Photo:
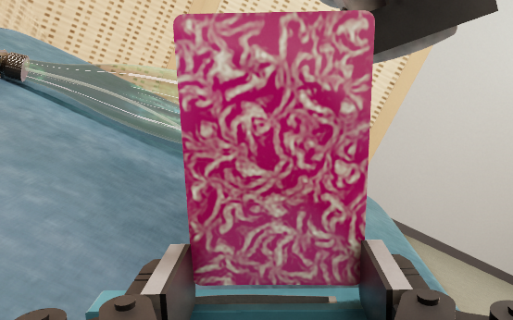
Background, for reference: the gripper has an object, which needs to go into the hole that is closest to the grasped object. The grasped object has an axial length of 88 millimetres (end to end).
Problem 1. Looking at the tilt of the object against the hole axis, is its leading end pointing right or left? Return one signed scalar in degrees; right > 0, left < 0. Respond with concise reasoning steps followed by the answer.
Leading end at (277, 285)
50 mm back along its center line: (275, 141)
If it were straight, that would be at (274, 139)
The difference has a component of 0.7 px right
At about 3.23 px/mm, that's 0.7 / 3.23 = 0.2 mm
Its tail end leans asin(0.2 / 50) = 0° that way
Answer: 0
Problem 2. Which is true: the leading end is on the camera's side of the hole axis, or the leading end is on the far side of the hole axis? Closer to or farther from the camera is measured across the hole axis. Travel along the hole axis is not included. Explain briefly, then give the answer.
Leading end at (277, 285), hole at (238, 299)
Gap along the axis ≈ 6.0 mm
Pushed straight in, it lands at (277, 301)
Its miss has a component of 3.6 px towards the camera
Scale that way ≈ 1.53 px/mm
Offset = 3.6 / 1.53 = 2.4 mm
Answer: Camera's side
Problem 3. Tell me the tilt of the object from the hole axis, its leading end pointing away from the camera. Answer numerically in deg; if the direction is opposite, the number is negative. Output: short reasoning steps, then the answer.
If it were straight, the object would be seen about 62° from end-on
It's seen about 57° from end-on
Its tail end leans 62 - 57 = 5° towards the camera, so its leading end points away from the camera
Answer: 5
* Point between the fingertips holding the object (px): (276, 272)
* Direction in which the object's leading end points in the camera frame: [0.02, 0.96, 0.29]
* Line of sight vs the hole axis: 60°
